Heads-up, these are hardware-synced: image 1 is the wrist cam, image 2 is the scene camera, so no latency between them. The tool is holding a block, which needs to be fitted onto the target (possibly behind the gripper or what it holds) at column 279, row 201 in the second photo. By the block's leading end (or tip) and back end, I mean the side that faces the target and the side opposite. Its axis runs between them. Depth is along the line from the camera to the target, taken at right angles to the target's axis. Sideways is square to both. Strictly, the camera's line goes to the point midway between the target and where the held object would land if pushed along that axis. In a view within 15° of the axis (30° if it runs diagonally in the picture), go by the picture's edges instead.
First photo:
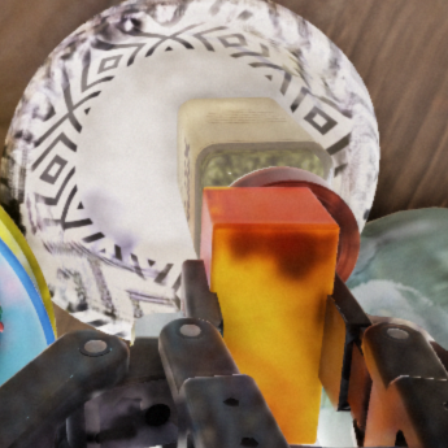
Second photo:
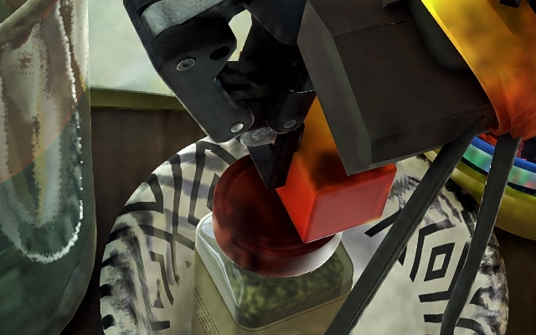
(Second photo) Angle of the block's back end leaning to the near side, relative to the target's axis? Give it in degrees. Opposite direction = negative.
1.4
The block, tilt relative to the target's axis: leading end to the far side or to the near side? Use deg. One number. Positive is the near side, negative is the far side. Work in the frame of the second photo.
-1.4
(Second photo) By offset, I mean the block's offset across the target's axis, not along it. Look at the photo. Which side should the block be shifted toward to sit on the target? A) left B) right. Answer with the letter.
A
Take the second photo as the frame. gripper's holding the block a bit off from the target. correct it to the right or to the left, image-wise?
to the left
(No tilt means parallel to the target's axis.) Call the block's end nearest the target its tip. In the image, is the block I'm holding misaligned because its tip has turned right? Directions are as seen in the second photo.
No
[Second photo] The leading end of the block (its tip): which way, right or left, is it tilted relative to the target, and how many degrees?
Left, 3.7°
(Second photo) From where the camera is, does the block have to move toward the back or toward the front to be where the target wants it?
front
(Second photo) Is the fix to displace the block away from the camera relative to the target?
No
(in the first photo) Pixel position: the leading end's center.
[249, 287]
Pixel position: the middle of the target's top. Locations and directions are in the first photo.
[285, 251]
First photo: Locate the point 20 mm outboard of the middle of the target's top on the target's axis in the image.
[304, 286]
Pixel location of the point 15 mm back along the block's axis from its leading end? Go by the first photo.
[258, 313]
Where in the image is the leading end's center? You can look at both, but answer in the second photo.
[304, 160]
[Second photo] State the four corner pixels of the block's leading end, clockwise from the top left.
[229, 102], [305, 80], [382, 219], [303, 245]
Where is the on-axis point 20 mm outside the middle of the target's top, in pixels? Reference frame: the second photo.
[283, 165]
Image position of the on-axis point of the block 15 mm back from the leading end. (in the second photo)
[311, 134]
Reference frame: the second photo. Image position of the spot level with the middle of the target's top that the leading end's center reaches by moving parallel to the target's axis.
[302, 174]
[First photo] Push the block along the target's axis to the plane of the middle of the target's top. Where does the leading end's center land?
[244, 273]
